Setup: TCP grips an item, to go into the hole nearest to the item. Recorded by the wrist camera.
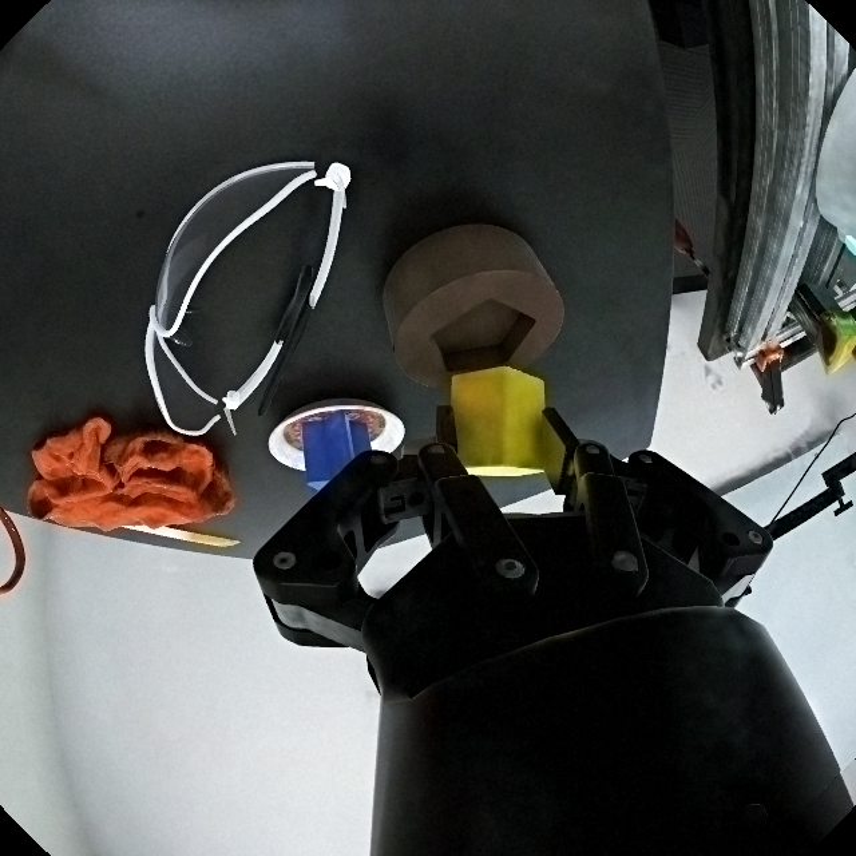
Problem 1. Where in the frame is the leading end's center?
[496, 382]
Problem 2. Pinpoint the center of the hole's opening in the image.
[482, 339]
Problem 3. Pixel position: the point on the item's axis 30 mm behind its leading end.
[496, 449]
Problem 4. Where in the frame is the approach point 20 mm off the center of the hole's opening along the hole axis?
[497, 378]
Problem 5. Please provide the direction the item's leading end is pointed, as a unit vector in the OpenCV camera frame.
[0.04, -0.98, 0.21]
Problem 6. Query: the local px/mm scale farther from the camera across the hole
1.4
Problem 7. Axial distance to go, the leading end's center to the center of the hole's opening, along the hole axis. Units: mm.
10.1 mm
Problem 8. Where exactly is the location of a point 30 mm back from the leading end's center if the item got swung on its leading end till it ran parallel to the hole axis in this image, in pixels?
[517, 442]
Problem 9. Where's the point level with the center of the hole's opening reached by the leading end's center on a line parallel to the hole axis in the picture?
[489, 364]
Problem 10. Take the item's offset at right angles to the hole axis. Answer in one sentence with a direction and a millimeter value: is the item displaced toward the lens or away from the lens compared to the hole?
It is displaced 20.0 mm away from the lens.
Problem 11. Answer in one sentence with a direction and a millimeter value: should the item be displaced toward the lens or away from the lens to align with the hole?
It should be displaced 20.0 mm toward the lens.
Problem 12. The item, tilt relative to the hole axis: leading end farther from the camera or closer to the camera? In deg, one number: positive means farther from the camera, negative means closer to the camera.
-10
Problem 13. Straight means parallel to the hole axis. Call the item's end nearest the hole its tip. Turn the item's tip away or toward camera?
away
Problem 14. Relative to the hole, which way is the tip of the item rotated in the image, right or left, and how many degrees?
Right, 19 degrees
